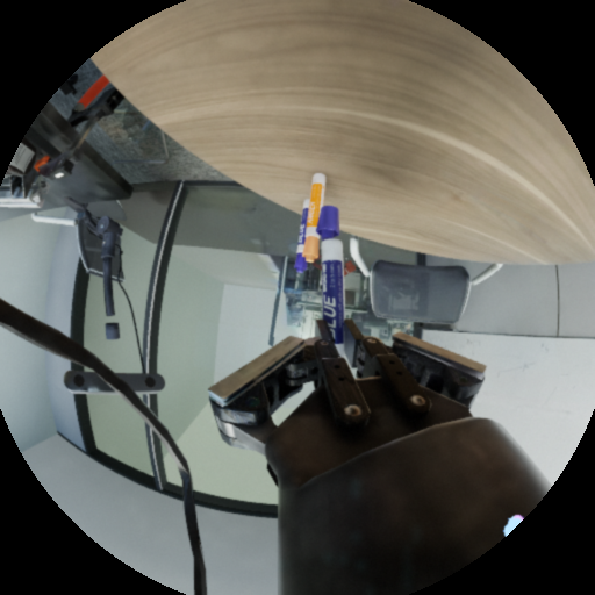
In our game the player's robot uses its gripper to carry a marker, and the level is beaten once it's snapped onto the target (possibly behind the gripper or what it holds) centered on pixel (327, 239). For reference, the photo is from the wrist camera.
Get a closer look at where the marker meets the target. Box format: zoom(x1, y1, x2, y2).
zoom(280, 200, 400, 320)
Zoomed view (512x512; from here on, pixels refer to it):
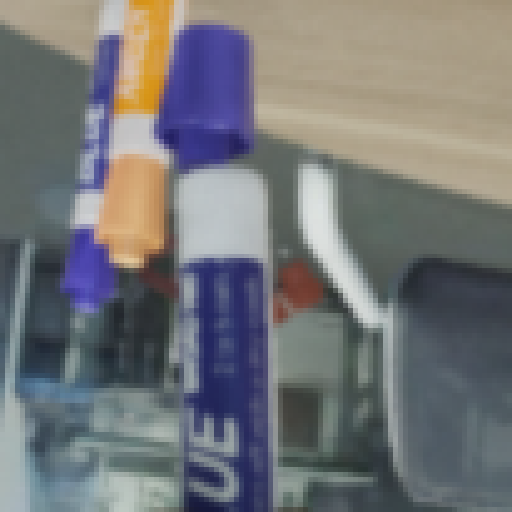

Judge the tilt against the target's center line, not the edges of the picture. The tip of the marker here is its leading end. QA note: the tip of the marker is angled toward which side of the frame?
Left

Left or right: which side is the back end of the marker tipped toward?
Right

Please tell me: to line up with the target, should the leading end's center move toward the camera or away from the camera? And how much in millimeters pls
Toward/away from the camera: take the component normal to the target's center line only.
Unclear from this view: somewhere between 6.0 mm toward and 6.0 mm away. A closer look or another angle would help.

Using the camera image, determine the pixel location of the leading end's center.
x=221, y=182

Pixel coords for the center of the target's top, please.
x=201, y=170

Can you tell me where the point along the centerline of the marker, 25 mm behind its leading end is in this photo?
x=225, y=309

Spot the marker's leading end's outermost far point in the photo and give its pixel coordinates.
x=219, y=198

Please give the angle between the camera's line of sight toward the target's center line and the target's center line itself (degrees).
69

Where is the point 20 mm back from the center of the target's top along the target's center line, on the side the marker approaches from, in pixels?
x=190, y=270

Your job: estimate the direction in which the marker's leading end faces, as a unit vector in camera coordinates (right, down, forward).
[0.00, -0.99, 0.13]

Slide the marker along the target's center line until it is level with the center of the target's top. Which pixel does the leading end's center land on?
x=222, y=172

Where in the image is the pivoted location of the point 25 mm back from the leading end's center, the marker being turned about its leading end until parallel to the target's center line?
x=208, y=309
